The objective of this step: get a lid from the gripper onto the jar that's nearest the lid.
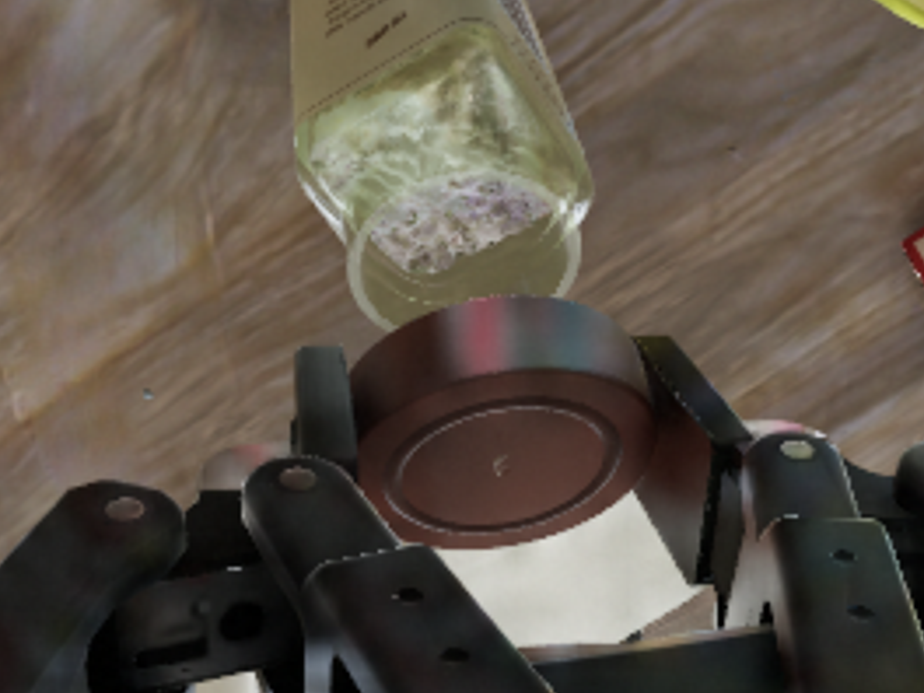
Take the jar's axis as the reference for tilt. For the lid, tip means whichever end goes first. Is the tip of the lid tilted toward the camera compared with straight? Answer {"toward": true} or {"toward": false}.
{"toward": true}
